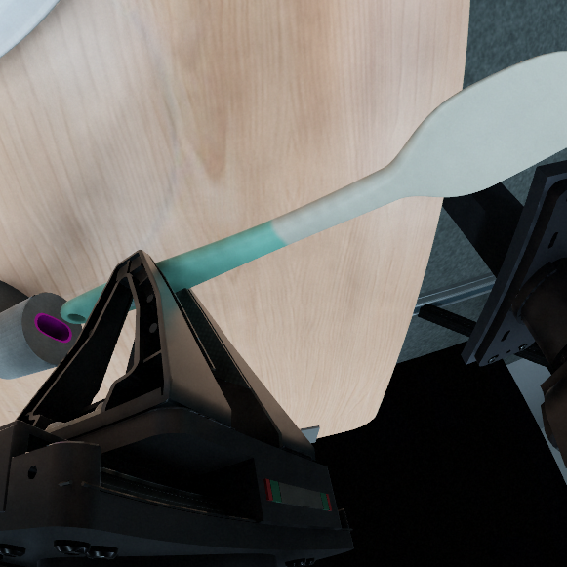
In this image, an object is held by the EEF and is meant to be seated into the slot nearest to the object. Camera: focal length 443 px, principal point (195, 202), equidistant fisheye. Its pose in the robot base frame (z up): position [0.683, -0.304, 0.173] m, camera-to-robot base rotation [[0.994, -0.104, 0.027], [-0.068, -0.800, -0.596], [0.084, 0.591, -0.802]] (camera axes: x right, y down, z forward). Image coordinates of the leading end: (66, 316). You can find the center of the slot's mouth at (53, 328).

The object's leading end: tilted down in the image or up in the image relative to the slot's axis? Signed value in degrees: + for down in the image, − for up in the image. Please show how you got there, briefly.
Leading end at (66, 316)
50 mm back along its center line: (149, 284)
If it were straight, that would be at (147, 281)
The difference has a component of 4.1 px down in the image
At about 2.78 px/mm, that's 4.1 / 2.78 = 1.5 mm
Its tail end leans asin(1.5 / 50) = 2° that way, so its leading end points up in the image
Answer: -2

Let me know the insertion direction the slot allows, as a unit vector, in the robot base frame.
[-0.79, -0.57, -0.21]

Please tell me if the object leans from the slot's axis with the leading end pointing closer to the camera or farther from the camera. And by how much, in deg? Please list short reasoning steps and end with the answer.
Leading end at (66, 316)
50 mm back along its center line: (149, 284)
If it were straight, that would be at (147, 281)
The difference has a component of 0.7 px farther from the camera
At about 1.74 px/mm, that's 0.7 / 1.74 = 0.4 mm
Its tail end leans asin(0.4 / 50) = 0° that way
Answer: 0°

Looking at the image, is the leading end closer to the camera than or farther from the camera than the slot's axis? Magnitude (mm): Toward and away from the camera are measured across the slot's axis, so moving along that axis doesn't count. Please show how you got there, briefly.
Leading end at (66, 316), slot at (53, 328)
Gap along the axis ≈ 14.8 mm
Pushed straight in, it lands at (47, 324)
Its miss has a component of 4.3 px closer to the camera
Scale that way ≈ 1.7 px/mm
Offset = 4.3 / 1.7 = 2.5 mm
Answer: Closer, 2.5 mm

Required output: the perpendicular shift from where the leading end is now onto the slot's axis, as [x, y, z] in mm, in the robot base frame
[2.1, -2.9, -0.1]
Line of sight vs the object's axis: 40°
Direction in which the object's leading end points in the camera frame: [-0.78, 0.39, 0.48]
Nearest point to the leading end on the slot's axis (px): (72, 320)
